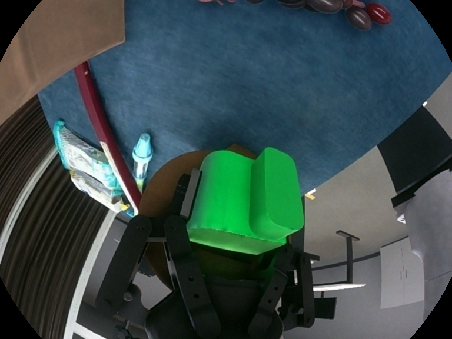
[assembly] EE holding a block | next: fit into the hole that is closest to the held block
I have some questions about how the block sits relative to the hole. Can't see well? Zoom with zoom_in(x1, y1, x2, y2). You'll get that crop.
zoom_in(130, 150, 290, 310)
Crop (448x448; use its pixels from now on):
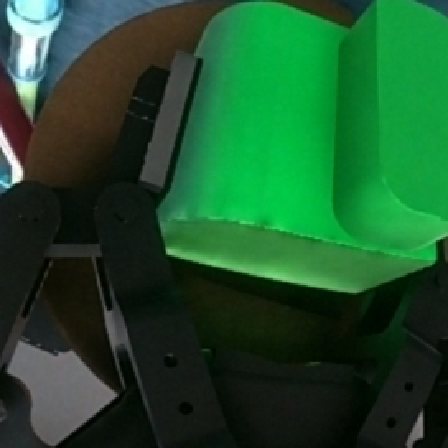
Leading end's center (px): (268, 175)
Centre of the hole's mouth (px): (274, 198)
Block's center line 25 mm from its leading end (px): (305, 138)
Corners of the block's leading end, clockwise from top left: (190, 62), (360, 118), (355, 294), (142, 247)
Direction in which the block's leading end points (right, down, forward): [-0.37, 0.57, 0.73]
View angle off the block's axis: 31.7°
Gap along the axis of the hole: 7.4 mm
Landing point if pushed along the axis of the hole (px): (258, 182)
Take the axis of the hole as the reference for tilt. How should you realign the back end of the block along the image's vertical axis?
Tilt it down
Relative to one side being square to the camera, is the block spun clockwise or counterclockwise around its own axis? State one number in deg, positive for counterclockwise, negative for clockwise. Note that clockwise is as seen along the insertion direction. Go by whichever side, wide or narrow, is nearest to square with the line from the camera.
+32.8
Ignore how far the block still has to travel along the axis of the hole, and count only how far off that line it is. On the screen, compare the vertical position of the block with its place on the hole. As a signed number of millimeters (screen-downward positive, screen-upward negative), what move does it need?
+4.5 mm
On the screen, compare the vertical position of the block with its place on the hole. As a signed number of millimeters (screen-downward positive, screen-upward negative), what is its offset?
-4.5 mm
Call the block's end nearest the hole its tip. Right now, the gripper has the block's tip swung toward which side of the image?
Right
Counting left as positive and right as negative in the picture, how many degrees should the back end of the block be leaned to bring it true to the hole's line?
-2.4°
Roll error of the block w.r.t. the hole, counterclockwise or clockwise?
Counterclockwise
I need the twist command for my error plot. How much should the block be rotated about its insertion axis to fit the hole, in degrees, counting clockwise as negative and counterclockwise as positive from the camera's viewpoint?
-5.5°
